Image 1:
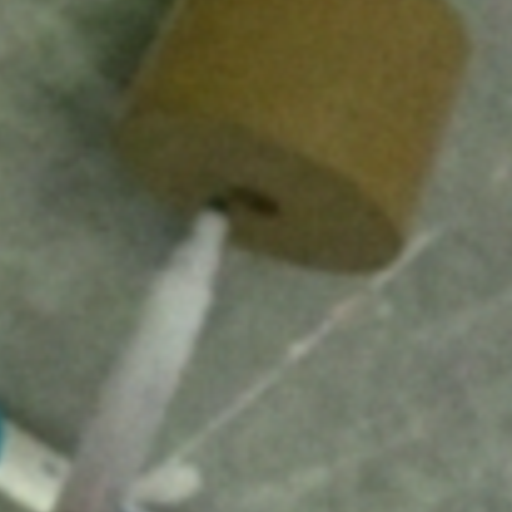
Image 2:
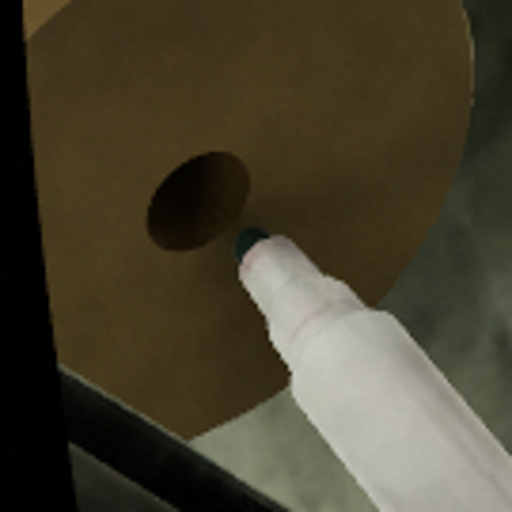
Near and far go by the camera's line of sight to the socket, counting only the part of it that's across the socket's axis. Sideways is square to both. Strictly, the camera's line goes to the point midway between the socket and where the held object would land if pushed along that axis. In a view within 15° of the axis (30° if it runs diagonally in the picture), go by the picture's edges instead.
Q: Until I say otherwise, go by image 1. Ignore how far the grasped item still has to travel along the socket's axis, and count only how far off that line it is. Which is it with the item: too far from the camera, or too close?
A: Too far from the camera, 3.6 mm.

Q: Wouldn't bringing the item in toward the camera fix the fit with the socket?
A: Yes

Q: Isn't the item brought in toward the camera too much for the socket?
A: No

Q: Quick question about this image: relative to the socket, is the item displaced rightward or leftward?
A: It's displaced leftward.

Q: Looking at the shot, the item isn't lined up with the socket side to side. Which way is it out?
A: Left

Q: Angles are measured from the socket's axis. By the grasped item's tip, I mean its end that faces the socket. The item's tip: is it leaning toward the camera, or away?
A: away
